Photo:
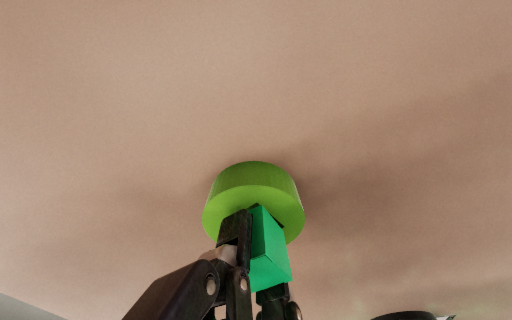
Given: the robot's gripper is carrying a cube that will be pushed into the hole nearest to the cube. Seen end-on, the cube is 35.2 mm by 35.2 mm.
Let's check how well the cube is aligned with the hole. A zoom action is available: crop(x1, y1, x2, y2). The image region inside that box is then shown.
crop(200, 180, 330, 310)
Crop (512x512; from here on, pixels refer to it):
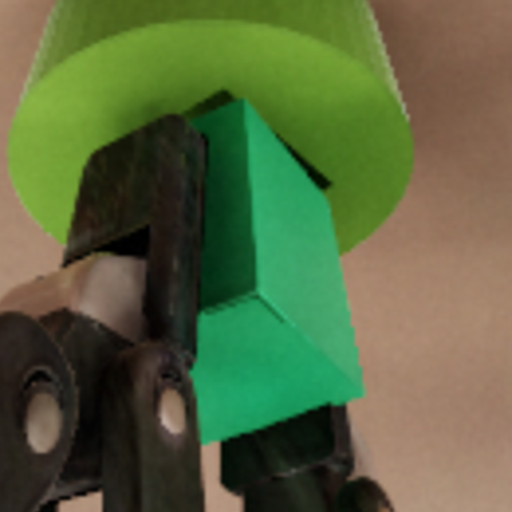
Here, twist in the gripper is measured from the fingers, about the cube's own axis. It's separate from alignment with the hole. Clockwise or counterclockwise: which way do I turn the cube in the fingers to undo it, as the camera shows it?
counterclockwise
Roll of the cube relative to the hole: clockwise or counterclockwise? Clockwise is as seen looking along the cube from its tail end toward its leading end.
Clockwise
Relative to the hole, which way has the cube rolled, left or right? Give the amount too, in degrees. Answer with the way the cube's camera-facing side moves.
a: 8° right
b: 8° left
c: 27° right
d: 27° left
a
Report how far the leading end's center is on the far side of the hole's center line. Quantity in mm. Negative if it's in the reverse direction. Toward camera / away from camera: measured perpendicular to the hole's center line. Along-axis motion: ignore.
-1.7
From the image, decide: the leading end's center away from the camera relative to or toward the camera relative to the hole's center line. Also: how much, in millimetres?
Toward, 1.7 mm
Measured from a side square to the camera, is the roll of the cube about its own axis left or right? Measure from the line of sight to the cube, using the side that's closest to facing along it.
Left
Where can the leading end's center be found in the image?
[211, 183]
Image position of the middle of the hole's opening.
[211, 177]
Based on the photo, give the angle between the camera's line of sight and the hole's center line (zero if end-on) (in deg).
53°
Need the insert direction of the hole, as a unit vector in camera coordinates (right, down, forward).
[-0.01, -0.52, 0.85]
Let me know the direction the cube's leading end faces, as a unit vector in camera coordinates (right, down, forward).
[-0.03, -0.51, 0.86]
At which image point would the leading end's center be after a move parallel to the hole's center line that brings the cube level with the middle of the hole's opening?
[211, 172]
